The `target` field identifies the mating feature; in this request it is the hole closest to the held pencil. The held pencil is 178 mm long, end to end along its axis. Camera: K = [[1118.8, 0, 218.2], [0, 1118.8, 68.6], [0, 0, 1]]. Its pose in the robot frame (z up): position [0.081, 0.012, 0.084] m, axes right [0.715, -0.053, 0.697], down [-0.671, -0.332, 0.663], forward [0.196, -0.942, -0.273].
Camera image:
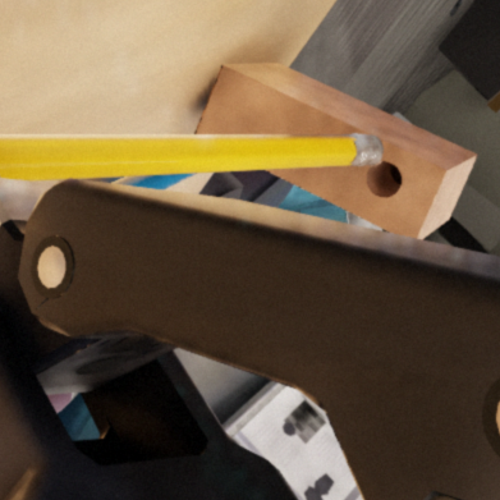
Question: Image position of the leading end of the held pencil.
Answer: (369, 149)
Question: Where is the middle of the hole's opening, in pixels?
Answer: (384, 179)
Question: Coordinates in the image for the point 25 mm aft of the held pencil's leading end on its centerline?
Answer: (322, 151)
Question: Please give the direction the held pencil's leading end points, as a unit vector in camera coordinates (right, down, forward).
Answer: [0.55, 0.05, 0.83]
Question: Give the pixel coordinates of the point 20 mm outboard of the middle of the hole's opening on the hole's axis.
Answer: (364, 187)
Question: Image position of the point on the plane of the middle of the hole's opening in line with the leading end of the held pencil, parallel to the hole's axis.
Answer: (380, 146)
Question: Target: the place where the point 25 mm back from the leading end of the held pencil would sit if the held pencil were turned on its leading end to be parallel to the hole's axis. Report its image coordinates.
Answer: (342, 158)
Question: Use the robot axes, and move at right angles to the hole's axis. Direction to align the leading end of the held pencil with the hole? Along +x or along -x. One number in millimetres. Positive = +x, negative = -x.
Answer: -5.2
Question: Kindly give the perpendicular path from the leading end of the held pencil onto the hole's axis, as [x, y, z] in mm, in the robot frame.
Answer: [-5.2, -2.7, 6.3]
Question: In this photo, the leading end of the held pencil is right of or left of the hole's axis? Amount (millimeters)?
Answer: 0.9 mm left
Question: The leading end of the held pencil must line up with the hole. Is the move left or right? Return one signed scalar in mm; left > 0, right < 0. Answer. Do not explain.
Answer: -0.9
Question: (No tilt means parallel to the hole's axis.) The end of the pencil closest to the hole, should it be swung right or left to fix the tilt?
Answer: It should be swung left.
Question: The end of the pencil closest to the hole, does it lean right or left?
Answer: It leans right.
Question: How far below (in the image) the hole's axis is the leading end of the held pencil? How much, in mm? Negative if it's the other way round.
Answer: -8.5
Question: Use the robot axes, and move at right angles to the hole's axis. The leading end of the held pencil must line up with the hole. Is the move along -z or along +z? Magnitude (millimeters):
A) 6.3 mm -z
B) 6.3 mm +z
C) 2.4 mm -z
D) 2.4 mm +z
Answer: B
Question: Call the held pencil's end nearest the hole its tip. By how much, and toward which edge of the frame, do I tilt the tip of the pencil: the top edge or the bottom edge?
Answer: 4° toward the top edge
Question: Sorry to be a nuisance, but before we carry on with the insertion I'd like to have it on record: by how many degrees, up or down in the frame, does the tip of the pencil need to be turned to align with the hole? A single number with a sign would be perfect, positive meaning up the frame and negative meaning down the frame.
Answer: +4°
